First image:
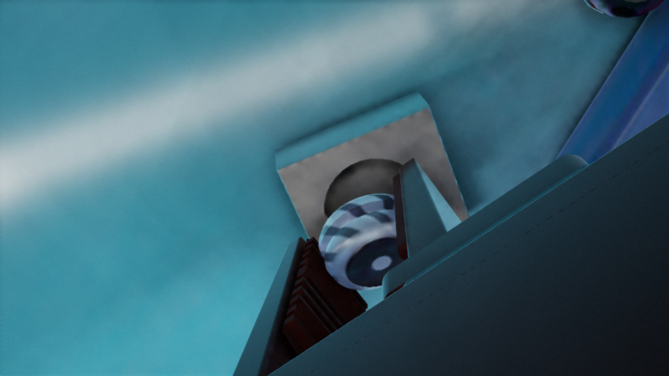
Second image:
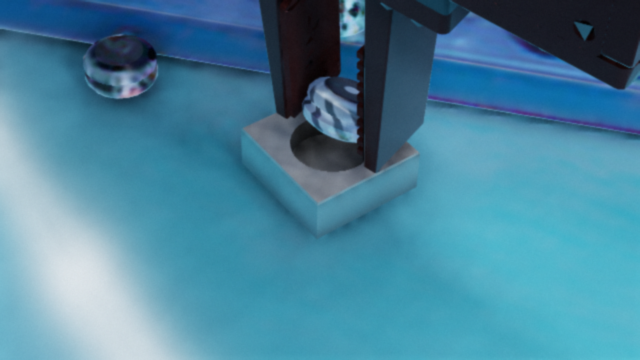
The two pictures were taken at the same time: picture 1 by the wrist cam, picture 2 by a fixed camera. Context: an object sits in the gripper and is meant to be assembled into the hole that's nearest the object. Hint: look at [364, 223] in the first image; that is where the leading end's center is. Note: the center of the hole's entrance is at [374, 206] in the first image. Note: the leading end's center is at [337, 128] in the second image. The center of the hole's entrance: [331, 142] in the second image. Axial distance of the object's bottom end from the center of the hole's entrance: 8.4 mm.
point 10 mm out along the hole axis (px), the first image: [380, 223]
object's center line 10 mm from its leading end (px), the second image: [349, 96]
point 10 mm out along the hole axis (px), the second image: [332, 116]
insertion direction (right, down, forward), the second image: [-0.02, 0.71, 0.70]
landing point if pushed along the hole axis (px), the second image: [336, 150]
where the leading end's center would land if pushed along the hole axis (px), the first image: [359, 208]
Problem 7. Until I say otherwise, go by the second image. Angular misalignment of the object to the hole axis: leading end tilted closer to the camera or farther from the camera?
closer
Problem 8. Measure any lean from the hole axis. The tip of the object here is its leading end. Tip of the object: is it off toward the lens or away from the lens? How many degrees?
Toward the lens, 18°
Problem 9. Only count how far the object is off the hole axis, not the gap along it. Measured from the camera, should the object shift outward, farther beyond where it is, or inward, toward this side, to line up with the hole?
Outward
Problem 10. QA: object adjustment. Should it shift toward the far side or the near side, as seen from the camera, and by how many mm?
Far side, 3.2 mm
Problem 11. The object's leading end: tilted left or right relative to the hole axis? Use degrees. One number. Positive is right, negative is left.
-18
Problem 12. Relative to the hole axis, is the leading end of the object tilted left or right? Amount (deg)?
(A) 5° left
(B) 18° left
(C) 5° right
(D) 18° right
B
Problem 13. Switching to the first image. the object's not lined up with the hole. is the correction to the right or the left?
to the right
